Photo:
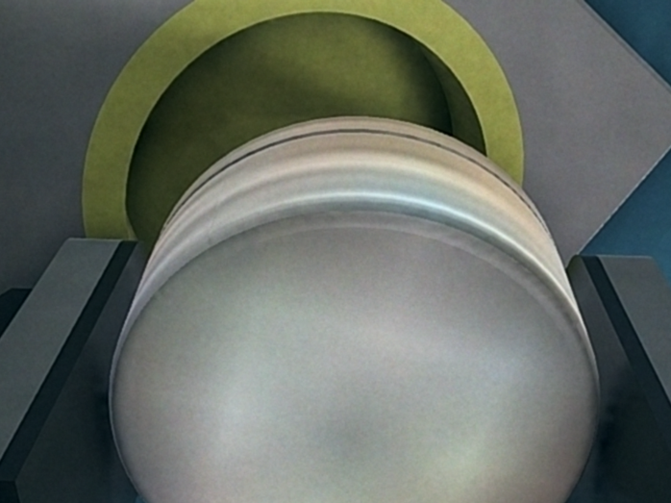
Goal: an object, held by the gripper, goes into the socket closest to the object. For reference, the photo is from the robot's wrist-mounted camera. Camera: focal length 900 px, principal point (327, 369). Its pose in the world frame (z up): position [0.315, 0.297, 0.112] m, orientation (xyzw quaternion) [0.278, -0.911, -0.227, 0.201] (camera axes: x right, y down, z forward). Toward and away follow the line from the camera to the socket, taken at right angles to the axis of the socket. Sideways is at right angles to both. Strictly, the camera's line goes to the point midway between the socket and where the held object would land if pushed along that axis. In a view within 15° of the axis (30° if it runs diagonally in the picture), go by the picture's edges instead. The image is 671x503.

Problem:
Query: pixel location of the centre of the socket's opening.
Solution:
(314, 206)
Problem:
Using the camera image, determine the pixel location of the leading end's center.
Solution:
(353, 319)
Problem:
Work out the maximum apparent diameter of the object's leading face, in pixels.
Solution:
415
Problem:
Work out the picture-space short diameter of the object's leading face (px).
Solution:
359
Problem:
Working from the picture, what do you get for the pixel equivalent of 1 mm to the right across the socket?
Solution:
8.9
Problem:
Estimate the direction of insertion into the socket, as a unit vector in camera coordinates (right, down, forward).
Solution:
[-0.24, -0.53, 0.82]
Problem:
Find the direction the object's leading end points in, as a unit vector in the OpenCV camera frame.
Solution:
[0.03, -0.55, 0.83]
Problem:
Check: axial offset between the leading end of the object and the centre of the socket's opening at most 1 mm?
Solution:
No
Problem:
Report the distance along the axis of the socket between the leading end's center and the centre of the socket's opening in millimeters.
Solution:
18 mm
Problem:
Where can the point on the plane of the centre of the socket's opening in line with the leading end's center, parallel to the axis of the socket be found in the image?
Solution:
(311, 243)
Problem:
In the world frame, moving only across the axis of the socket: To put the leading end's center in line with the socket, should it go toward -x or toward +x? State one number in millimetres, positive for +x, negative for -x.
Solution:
2
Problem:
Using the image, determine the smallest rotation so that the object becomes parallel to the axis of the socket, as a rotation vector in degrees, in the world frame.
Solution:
[10, -12, 0]
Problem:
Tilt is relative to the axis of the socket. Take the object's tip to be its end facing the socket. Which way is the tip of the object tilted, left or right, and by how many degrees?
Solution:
Right, 14 degrees
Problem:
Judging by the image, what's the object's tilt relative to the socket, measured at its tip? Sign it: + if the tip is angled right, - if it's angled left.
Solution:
14°
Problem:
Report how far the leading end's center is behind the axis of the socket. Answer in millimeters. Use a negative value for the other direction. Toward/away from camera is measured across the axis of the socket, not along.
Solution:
4
